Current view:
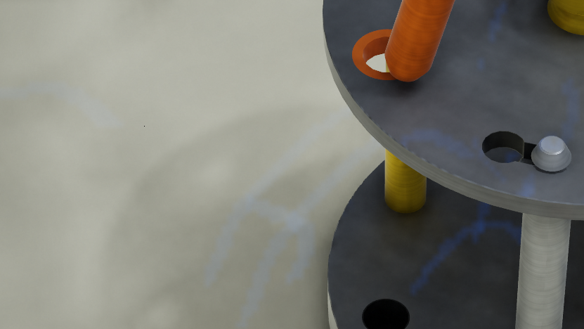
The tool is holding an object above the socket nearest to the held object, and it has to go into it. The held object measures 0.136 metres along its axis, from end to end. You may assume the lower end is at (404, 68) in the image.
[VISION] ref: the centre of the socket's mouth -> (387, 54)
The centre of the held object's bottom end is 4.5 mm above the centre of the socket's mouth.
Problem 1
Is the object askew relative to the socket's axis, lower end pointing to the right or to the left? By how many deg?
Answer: 13° left
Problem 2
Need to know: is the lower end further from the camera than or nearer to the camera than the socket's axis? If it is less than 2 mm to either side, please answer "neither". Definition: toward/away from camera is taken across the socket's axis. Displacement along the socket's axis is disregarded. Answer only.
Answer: nearer
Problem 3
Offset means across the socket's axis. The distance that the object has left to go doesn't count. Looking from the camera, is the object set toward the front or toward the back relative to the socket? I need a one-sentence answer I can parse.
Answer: It is set toward the front.
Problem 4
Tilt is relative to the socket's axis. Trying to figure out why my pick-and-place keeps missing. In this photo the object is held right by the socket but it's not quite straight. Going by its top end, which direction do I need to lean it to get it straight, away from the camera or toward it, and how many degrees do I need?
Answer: Away from the camera, 2°
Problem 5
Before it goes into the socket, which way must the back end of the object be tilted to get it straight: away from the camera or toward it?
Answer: The back end must be tilted 2° away from the camera.
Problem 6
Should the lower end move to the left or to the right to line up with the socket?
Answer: left
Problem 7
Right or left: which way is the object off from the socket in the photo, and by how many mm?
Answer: Right, 4.2 mm
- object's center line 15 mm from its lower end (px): (418, 28)
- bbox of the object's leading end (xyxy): [385, 54, 423, 83]
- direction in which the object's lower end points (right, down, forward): [-0.20, 0.62, 0.76]
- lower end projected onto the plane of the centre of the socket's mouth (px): (404, 81)
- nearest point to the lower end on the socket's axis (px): (388, 41)
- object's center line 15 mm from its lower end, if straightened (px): (405, 25)
